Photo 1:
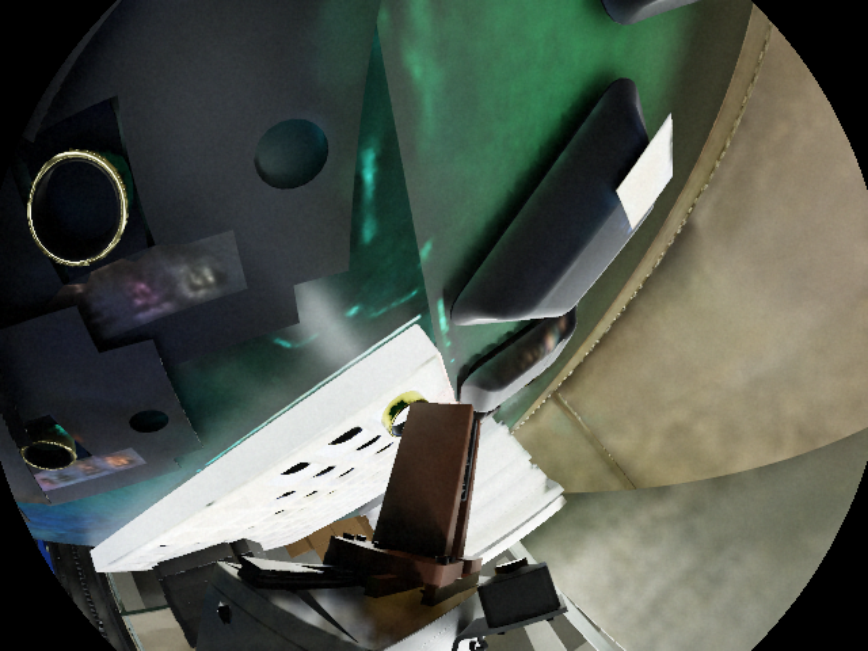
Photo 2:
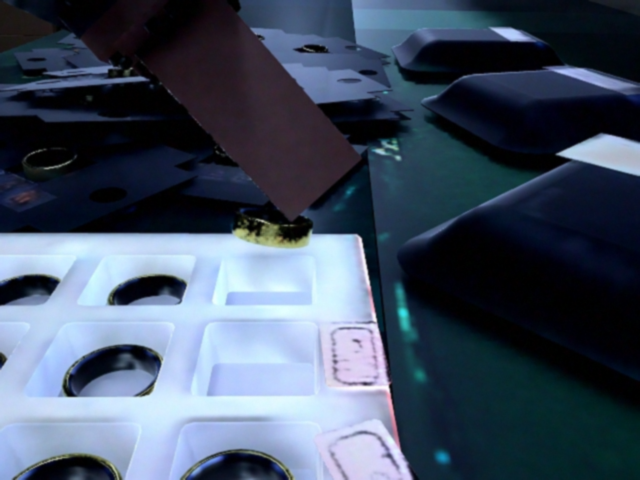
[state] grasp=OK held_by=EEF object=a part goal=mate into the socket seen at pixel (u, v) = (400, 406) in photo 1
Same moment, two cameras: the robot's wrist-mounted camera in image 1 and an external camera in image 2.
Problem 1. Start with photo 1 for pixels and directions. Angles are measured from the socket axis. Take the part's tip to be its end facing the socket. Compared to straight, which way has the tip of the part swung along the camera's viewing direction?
Away from the camera
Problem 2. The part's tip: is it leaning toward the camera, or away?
away
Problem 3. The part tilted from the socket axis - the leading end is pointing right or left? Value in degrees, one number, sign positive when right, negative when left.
-8
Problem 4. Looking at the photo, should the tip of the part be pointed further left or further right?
It should be pointed further right.
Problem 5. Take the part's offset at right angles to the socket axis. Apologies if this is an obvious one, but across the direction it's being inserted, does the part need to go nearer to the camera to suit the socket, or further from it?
further
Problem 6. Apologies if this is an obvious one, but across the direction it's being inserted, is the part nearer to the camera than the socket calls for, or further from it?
nearer
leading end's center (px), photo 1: x=401, y=409
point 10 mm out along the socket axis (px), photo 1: x=411, y=422
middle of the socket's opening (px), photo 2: x=266, y=278
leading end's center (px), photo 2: x=271, y=238
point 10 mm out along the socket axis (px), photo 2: x=265, y=247
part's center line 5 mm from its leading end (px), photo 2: x=273, y=222
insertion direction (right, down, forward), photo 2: [-0.01, 0.89, 0.45]
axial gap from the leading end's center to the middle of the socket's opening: 6 mm
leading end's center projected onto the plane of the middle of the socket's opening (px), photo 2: x=271, y=256
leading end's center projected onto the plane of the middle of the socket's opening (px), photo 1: x=395, y=399
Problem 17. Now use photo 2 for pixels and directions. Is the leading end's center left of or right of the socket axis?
right
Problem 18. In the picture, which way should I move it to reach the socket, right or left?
left
